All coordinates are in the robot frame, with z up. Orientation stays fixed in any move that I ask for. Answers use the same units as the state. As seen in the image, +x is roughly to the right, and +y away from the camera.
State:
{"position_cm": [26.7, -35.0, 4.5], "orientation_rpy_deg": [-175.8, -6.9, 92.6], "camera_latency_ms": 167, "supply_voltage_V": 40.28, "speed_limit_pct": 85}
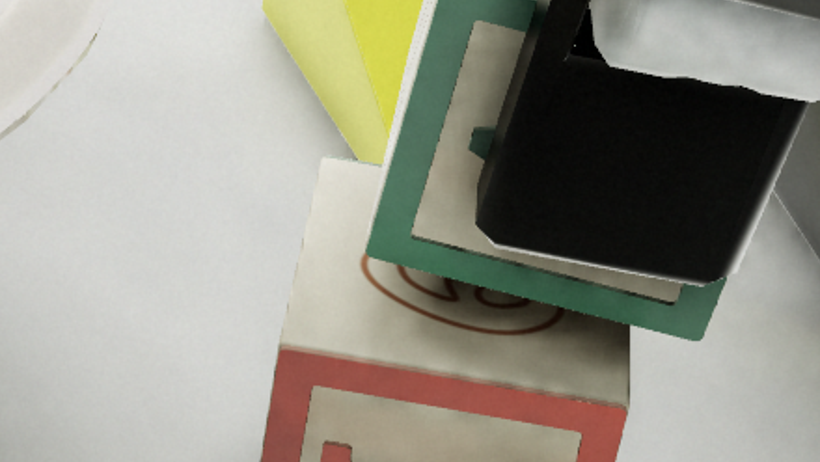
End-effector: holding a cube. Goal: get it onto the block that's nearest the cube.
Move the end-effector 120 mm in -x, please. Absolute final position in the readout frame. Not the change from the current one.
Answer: [14.7, -35.0, 4.5]

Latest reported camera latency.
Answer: 167 ms
